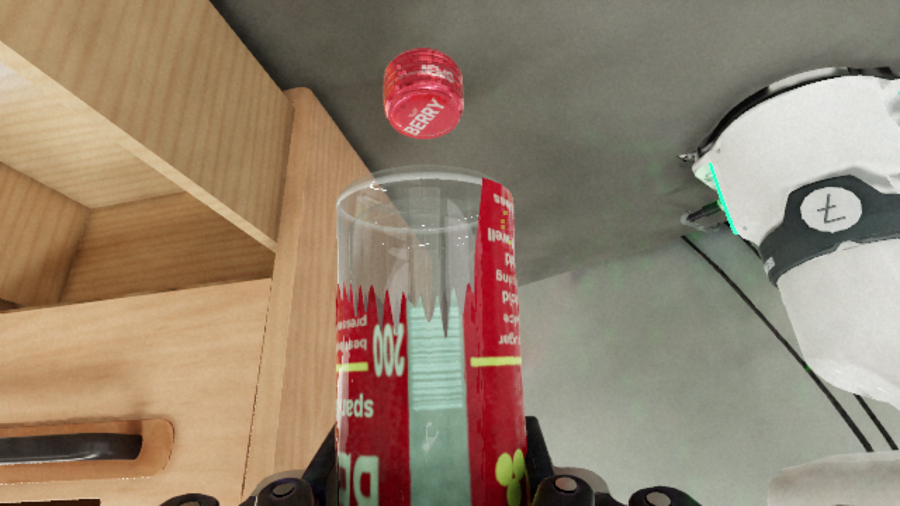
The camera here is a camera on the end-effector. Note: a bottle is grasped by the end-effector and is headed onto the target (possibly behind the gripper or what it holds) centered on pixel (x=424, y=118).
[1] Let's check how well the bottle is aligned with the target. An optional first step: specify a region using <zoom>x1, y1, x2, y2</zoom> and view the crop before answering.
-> <zoom>120, 0, 610, 490</zoom>
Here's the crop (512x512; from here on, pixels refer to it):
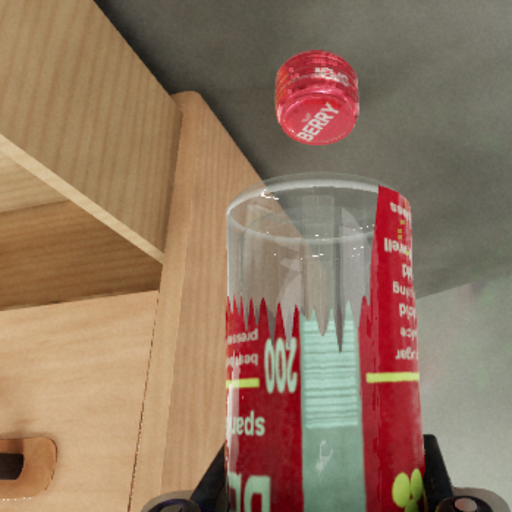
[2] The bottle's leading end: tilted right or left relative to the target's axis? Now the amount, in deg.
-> 1° left
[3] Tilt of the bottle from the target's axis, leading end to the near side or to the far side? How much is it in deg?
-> 11° to the near side
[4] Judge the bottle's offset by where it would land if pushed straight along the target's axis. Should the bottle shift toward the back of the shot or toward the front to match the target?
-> Toward the back
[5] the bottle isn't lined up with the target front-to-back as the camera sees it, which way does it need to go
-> back, away from the camera
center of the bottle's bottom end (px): (318, 202)
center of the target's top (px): (317, 123)
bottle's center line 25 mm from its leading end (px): (320, 284)
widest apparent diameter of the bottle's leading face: 169 px
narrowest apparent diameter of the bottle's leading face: 60 px
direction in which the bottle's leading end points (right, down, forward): [-0.04, -0.97, 0.23]
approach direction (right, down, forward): [-0.03, -0.91, 0.42]
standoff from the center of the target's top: 0.0322 m
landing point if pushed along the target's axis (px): (317, 118)
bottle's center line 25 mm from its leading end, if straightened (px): (319, 279)
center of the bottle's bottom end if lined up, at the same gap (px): (318, 207)
